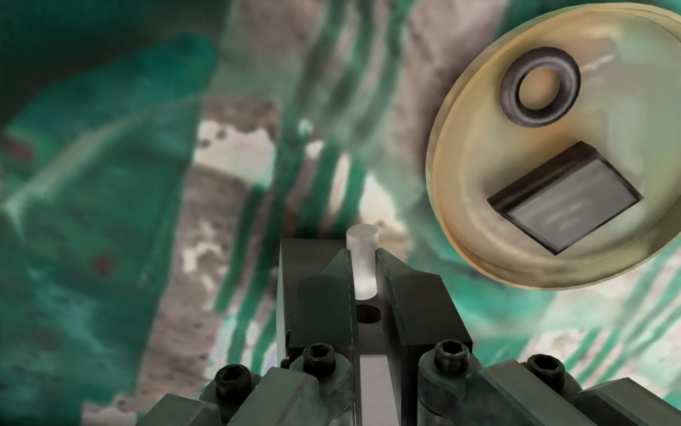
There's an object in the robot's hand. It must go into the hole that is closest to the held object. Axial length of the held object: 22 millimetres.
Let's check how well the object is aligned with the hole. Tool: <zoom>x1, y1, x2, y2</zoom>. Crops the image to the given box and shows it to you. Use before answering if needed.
<zoom>240, 170, 430, 360</zoom>
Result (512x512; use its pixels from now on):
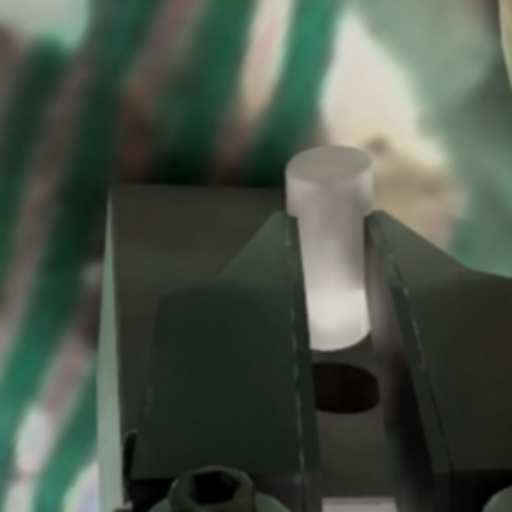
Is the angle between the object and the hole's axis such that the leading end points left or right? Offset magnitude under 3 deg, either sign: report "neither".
Right
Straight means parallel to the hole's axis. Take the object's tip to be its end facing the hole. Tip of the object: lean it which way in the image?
Left
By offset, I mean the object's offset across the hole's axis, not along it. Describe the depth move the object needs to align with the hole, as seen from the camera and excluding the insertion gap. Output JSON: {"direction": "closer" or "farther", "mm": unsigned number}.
{"direction": "farther", "mm": 3}
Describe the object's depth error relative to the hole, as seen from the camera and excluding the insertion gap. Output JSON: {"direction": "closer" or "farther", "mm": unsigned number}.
{"direction": "closer", "mm": 3}
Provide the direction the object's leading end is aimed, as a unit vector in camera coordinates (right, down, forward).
[0.08, 0.89, 0.44]
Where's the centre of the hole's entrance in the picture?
(336, 386)
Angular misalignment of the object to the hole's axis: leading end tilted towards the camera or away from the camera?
Away
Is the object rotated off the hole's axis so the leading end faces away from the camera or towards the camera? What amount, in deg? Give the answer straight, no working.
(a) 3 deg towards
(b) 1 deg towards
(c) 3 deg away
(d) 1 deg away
c
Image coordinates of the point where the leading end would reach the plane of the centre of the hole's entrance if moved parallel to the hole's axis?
(319, 399)
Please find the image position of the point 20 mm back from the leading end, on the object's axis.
(319, 180)
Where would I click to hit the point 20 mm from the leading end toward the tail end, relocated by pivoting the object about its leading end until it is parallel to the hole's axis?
(356, 179)
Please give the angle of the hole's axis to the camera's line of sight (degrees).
53 deg
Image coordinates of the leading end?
(331, 329)
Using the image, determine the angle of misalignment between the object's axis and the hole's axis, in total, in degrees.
11 deg
